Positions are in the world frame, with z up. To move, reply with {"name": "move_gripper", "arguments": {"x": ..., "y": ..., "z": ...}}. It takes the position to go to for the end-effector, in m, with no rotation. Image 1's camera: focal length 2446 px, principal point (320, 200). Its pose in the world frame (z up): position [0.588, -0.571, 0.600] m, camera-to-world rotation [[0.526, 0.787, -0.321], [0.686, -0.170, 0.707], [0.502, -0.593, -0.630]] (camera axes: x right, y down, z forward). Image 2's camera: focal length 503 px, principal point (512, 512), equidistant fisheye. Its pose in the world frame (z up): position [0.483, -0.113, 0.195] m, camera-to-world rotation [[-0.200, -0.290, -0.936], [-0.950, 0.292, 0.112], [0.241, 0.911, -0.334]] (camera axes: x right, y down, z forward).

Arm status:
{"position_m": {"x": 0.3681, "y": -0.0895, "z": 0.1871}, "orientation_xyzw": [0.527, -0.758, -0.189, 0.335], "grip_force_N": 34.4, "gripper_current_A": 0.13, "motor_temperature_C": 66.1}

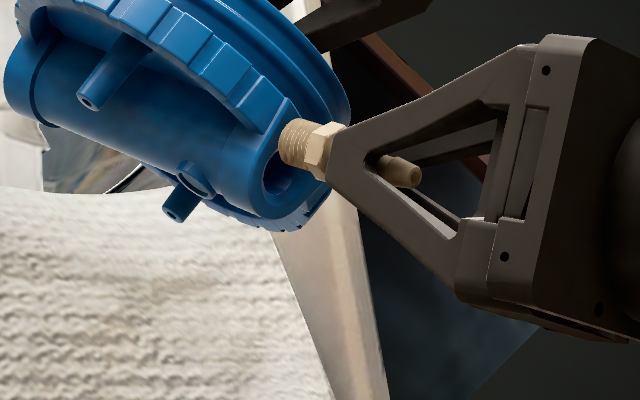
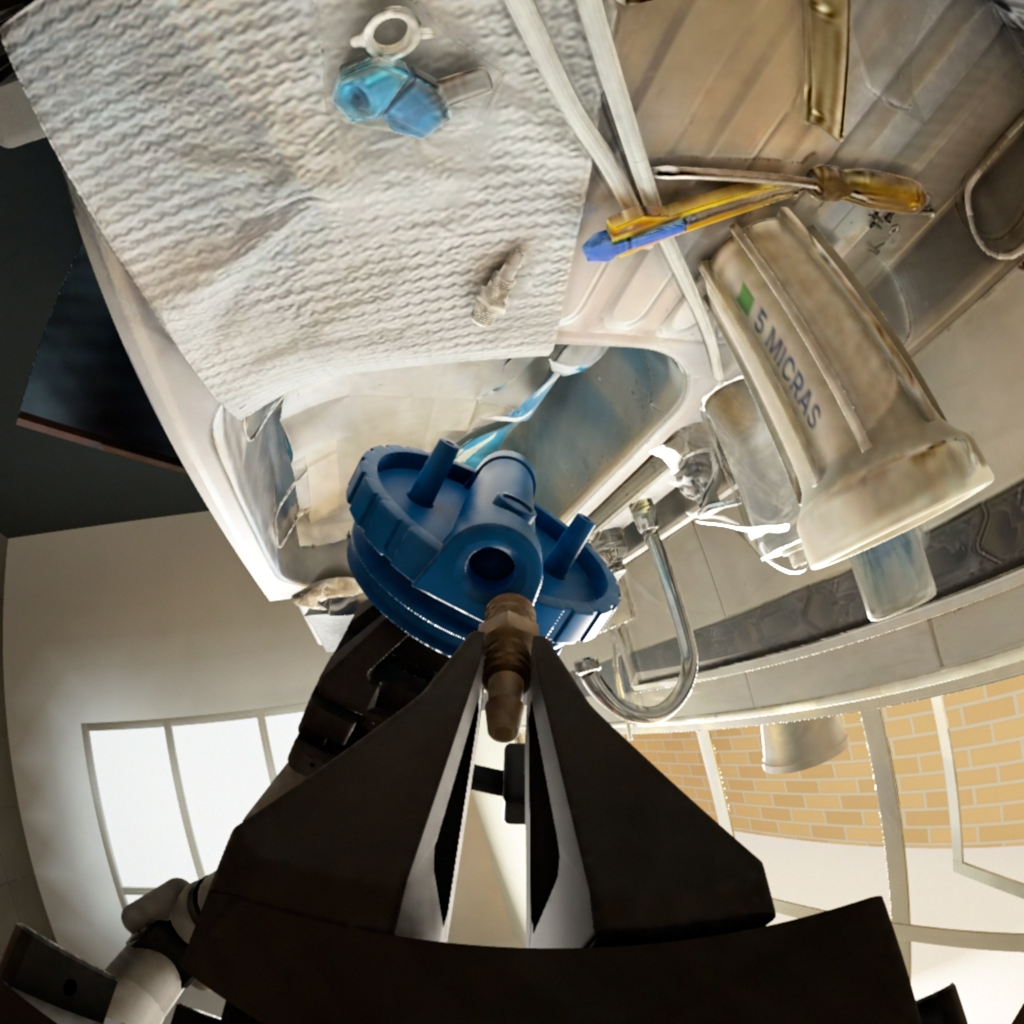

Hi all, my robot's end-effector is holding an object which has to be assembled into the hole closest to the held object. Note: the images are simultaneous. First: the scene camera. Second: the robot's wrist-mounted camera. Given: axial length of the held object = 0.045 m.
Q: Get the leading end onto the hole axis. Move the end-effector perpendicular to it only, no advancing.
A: {"name": "move_gripper", "arguments": {"x": 0.3746, "y": -0.0874, "z": 0.1780}}

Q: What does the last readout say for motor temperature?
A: 66.1 C
